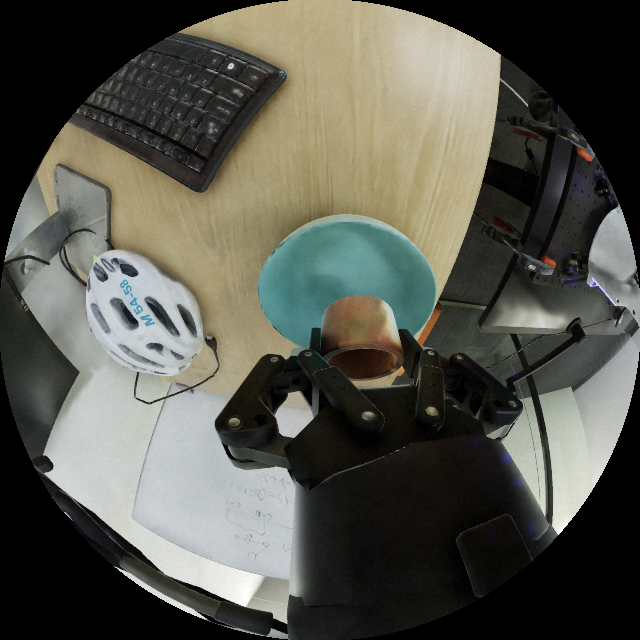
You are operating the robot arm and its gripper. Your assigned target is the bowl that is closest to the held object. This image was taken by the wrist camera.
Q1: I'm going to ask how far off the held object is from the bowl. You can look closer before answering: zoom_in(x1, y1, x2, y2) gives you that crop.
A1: zoom_in(230, 100, 560, 430)
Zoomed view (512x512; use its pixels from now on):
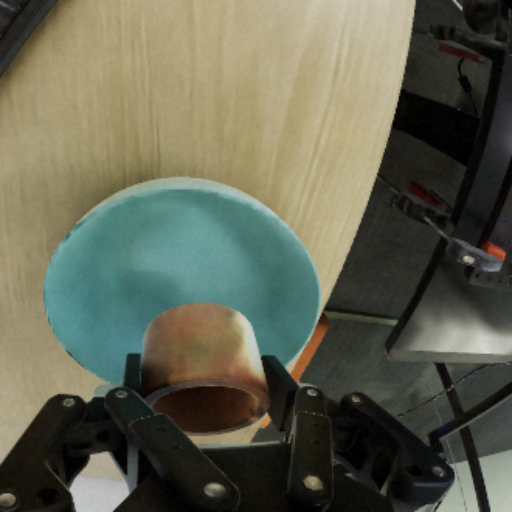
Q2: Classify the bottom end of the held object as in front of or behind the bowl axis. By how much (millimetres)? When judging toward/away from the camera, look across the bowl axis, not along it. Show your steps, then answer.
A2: Leading end at (198, 337), bowl at (182, 322)
Gap along the axis ≈ 22.1 mm
Pushed straight in, it lands at (197, 309)
Its miss has a component of 12.9 px toward the viewer
Scale that way ≈ 1.23 px/mm
Offset = 12.9 / 1.23 = 10.5 mm
Final answer: 10.5 mm in front
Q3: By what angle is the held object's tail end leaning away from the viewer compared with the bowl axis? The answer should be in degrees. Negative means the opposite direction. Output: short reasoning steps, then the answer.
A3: If it were straight, the held object would be seen about 47° from end-on
It's seen about 53° from end-on
Its tail end leans 53 - 47 = 6° away from the viewer, so its leading end points toward the viewer
Final answer: 6
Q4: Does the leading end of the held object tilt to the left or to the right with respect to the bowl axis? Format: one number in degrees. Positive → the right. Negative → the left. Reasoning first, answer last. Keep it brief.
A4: Leading end at (198, 337)
30 mm back along its center line: (201, 386)
If it were straight, that would be at (199, 383)
The difference has a component of 2.1 px to the right
At about 2.06 px/mm, that's 2.1 / 2.06 = 1.0 mm
Its tail end leans asin(1.0 / 30) = 2° that way, so its leading end points to the left
Final answer: -2
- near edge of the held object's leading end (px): (199, 300)
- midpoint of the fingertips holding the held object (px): (200, 366)
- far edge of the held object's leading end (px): (197, 366)
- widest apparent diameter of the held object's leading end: 108 px
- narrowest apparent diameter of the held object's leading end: 66 px
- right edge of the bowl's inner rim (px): (314, 322)
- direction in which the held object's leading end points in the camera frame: [0.05, -0.80, 0.60]
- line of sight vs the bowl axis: 44 degrees
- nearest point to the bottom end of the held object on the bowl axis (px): (181, 350)
